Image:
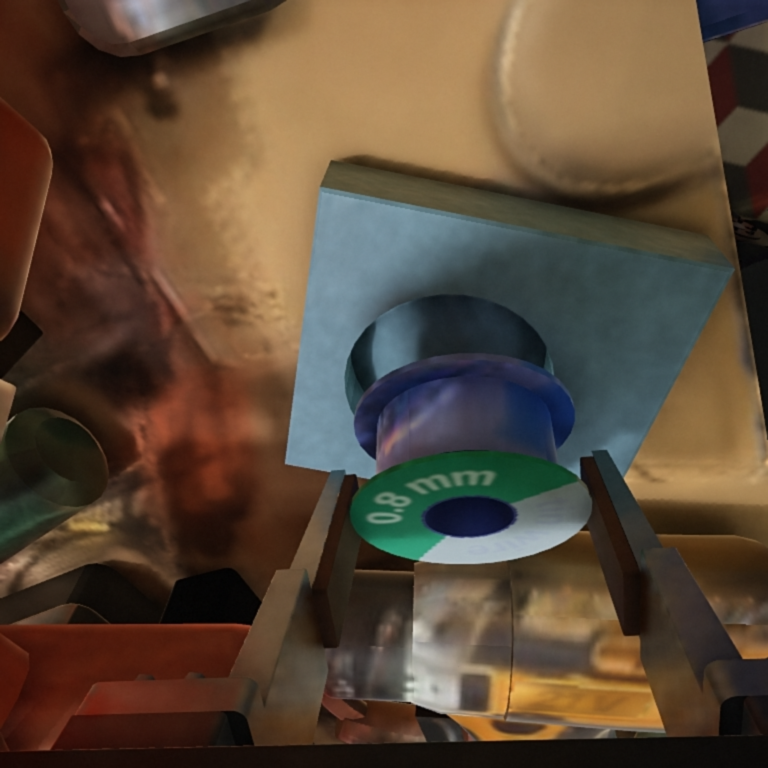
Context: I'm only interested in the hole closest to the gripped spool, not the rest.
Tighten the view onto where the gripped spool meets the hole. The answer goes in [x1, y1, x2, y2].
[290, 170, 710, 590]
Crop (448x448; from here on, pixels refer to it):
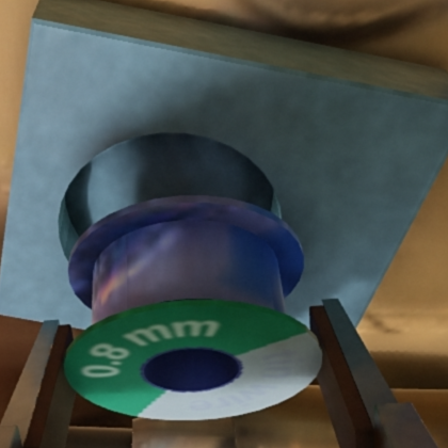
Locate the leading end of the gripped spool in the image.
[184, 268]
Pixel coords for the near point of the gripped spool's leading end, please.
[183, 195]
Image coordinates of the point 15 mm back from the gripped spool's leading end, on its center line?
[187, 322]
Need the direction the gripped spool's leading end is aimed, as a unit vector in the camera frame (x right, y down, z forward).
[0.01, -0.80, 0.60]
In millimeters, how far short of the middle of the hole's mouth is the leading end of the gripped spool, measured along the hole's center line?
17 mm
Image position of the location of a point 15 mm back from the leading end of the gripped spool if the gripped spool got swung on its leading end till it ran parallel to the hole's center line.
[185, 309]
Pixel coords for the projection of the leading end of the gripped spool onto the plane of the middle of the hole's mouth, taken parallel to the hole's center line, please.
[182, 228]
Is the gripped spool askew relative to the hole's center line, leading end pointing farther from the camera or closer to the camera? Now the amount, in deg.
18 degrees closer
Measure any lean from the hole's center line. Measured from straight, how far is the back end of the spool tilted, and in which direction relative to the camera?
18°, away from the camera
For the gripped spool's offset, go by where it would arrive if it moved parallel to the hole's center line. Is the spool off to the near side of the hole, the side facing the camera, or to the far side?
near
